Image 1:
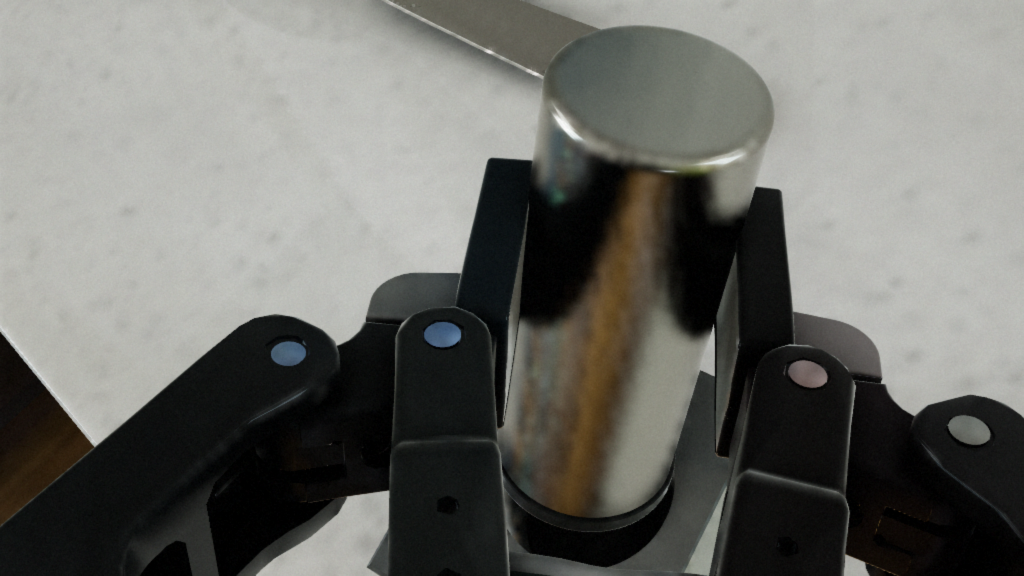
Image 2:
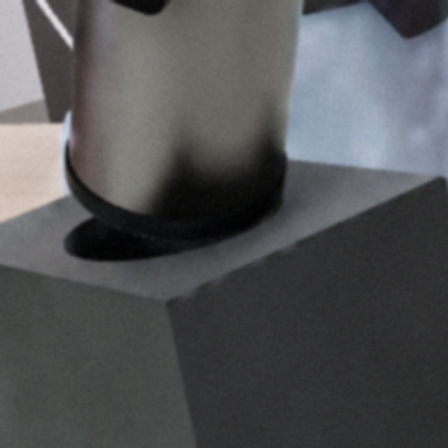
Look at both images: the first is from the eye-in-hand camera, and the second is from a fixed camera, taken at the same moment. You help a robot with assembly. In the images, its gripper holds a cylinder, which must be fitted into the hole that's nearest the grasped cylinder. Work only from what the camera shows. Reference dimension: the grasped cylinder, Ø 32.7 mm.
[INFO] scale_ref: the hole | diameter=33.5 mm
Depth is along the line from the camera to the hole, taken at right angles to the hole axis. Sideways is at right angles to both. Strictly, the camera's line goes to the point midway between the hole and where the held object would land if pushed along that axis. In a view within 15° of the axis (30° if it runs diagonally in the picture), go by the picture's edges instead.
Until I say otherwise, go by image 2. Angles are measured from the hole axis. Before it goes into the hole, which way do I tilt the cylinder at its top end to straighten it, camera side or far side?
Far side
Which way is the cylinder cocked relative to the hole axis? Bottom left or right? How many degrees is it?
13° left
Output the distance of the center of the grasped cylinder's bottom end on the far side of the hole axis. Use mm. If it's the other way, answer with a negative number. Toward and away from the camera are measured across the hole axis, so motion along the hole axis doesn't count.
-1.6
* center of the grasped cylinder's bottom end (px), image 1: (582, 455)
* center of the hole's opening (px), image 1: (583, 478)
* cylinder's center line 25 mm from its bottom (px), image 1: (601, 365)
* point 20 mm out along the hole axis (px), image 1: (570, 450)
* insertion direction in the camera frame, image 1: [0.17, 0.39, 0.91]
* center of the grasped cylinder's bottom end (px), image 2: (174, 173)
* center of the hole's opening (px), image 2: (171, 221)
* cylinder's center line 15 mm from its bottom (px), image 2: (181, 88)
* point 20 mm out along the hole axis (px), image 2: (144, 92)
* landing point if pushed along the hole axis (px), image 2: (184, 221)
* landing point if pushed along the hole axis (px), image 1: (586, 466)
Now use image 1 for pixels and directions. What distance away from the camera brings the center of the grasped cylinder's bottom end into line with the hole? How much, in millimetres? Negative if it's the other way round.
-1.9
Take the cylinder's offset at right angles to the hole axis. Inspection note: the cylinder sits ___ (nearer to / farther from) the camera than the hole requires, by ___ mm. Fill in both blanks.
Farther from, 1.9 mm
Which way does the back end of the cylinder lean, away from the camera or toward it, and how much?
Away from the camera, 15 degrees.
